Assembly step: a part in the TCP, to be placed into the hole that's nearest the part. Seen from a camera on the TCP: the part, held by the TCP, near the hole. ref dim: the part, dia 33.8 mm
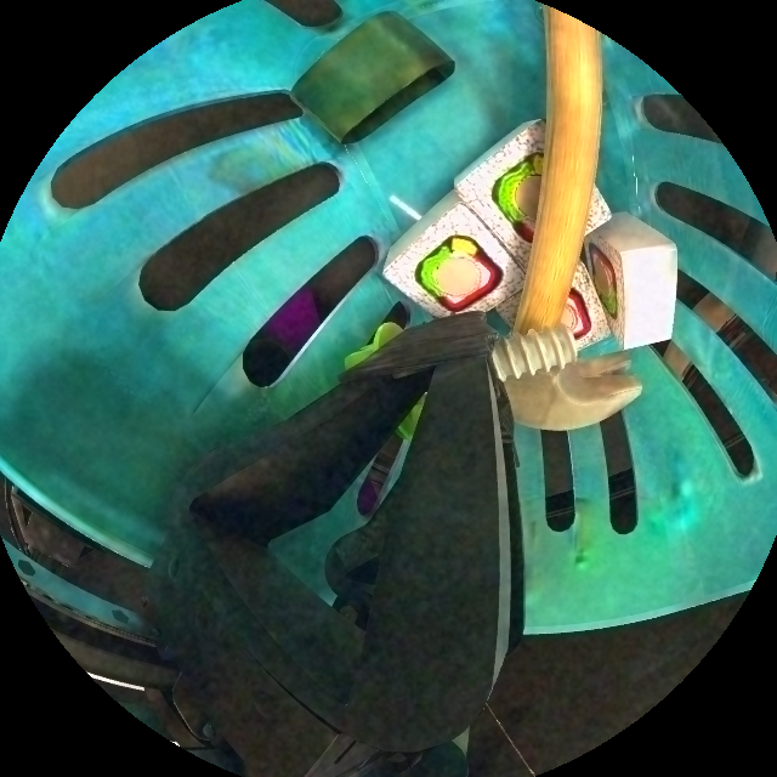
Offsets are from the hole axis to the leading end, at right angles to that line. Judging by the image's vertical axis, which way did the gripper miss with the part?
Down
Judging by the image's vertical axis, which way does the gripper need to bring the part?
Up
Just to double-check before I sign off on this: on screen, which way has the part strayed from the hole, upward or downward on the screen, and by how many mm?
Downward, 6.5 mm
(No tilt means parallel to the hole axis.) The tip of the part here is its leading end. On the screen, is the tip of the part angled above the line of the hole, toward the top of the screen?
No
